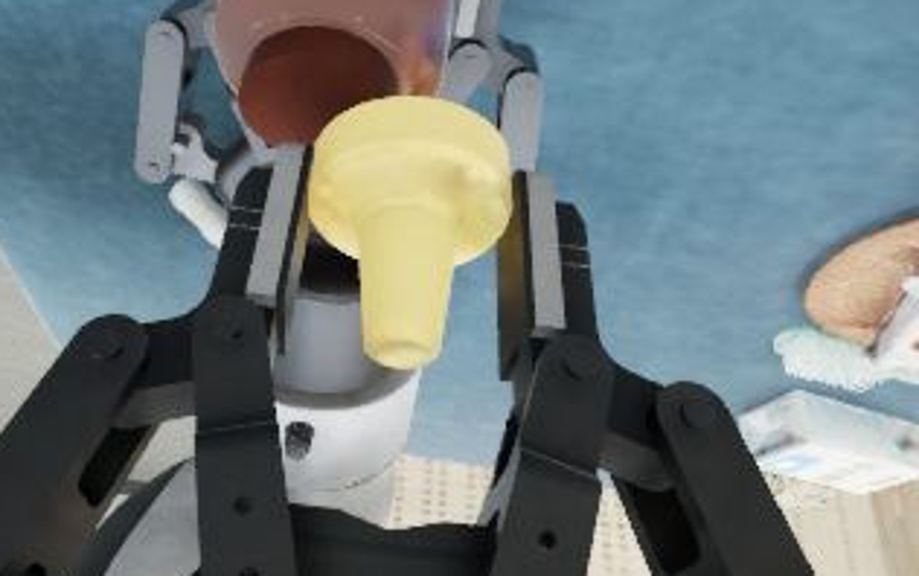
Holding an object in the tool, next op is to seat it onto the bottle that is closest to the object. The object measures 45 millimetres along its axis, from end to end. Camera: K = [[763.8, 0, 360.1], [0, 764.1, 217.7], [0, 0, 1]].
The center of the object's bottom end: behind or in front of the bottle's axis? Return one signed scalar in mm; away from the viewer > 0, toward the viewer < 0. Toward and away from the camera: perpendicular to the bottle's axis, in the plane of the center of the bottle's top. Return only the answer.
-5.8

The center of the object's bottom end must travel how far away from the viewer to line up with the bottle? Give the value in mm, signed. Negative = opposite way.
+5.8

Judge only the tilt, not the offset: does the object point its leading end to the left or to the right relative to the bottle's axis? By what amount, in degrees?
Left, 3 degrees
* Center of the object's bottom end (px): (410, 164)
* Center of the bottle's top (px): (315, 113)
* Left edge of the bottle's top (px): (236, 98)
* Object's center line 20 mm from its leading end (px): (406, 242)
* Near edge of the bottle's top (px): (321, 54)
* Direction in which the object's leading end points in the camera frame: [0.08, -0.81, 0.58]
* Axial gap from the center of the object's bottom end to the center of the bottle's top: 14.6 mm
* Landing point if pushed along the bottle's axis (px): (417, 114)
